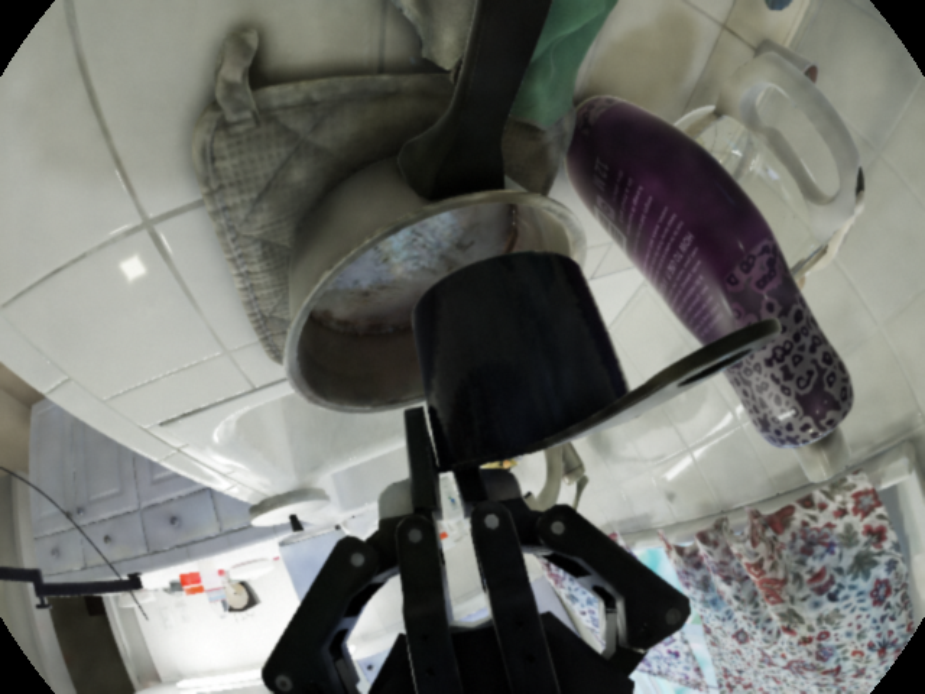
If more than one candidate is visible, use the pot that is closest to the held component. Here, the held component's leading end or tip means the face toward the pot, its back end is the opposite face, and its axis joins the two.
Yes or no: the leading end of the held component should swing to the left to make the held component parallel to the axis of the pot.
Yes
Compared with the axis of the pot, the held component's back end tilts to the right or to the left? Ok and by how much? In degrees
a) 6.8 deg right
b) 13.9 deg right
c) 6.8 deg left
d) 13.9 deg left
d
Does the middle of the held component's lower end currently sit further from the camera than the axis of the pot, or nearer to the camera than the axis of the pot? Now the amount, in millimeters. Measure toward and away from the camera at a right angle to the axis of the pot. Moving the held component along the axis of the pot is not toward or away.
Nearer, 33.5 mm
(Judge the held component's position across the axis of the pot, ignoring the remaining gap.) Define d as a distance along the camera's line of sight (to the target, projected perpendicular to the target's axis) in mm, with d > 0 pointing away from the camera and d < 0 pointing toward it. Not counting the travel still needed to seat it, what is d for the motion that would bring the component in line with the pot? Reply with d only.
33.5
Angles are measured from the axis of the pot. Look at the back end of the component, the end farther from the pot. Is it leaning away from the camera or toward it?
Away
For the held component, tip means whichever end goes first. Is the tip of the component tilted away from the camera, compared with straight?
No
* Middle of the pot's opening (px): [450, 329]
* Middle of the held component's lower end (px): [496, 295]
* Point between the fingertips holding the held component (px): [434, 418]
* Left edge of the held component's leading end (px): [417, 320]
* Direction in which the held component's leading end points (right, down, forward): [-0.24, -0.93, 0.29]
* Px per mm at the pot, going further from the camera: 0.9
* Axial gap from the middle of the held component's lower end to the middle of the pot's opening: 15.0 mm
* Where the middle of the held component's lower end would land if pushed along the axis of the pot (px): [479, 269]
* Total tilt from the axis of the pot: 15.2 deg
